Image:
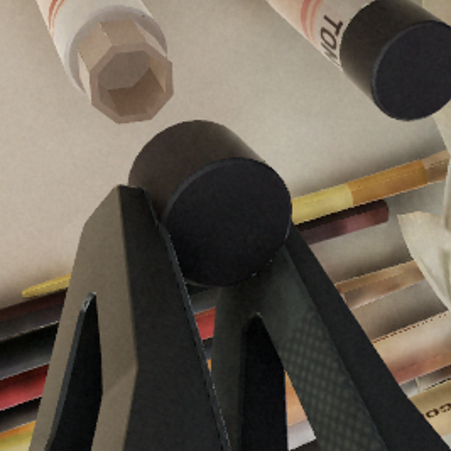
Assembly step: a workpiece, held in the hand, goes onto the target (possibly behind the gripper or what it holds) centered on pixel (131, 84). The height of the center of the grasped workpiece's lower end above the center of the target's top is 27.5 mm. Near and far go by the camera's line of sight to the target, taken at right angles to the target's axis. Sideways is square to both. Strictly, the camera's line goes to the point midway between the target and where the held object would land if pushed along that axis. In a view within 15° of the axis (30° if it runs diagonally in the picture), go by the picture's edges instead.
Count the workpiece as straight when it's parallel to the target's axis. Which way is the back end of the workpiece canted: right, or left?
It's canted right.
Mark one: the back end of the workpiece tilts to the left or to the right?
right
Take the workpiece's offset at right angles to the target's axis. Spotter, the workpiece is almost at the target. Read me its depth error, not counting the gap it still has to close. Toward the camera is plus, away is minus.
-5.5 mm
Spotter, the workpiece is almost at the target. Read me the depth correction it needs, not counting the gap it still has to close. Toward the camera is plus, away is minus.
+5.5 mm
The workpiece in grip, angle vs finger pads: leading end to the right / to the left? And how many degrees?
Right, 0.2°
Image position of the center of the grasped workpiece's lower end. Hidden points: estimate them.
[189, 180]
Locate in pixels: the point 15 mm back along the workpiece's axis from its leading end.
[225, 223]
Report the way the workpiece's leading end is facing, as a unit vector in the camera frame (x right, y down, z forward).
[-0.38, -0.43, 0.82]
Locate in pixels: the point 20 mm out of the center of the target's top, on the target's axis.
[159, 133]
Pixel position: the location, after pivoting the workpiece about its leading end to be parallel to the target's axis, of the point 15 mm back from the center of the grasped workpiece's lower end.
[217, 230]
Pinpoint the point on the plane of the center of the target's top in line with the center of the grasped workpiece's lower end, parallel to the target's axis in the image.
[148, 108]
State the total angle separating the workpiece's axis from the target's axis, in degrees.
5.6°
